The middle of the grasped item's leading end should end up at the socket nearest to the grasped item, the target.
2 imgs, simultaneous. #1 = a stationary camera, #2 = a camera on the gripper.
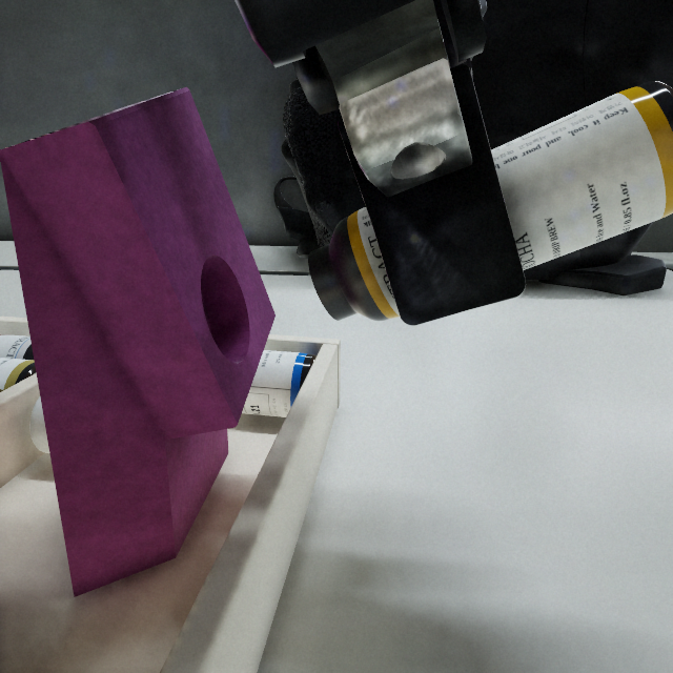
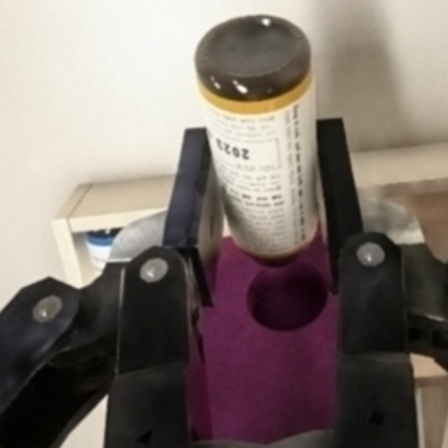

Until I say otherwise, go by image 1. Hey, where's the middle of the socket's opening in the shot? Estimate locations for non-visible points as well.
(227, 309)

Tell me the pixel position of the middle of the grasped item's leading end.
(326, 286)

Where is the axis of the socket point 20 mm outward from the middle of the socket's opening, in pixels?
(312, 290)

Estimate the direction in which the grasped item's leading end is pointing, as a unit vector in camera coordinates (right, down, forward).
[-0.89, 0.34, 0.30]

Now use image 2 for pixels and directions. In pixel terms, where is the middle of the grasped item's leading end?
(275, 241)

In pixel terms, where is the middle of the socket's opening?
(286, 293)

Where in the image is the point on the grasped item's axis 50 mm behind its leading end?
(260, 117)

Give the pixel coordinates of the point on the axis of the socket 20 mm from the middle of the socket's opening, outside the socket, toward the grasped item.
(277, 249)

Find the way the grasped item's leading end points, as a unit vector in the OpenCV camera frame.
[0.05, 0.71, 0.70]

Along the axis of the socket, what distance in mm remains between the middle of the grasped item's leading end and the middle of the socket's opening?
23.2 mm

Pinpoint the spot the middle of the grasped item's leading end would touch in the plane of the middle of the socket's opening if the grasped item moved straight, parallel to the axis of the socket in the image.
(286, 294)

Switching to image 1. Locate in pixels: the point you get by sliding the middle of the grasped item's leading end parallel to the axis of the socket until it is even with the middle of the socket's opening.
(227, 308)

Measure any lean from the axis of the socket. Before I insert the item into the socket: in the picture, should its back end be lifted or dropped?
Dropped

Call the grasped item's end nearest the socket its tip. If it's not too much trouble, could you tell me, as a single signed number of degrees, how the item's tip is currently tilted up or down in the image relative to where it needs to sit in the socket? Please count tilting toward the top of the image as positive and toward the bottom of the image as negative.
-9°

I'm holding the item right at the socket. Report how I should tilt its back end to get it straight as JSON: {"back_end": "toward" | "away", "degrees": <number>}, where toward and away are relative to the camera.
{"back_end": "away", "degrees": 6}

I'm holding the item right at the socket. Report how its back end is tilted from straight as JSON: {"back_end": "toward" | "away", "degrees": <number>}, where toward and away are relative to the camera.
{"back_end": "toward", "degrees": 6}

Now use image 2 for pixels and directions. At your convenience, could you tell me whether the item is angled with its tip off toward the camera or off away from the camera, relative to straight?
Away

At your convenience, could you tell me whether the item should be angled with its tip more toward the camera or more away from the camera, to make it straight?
Toward
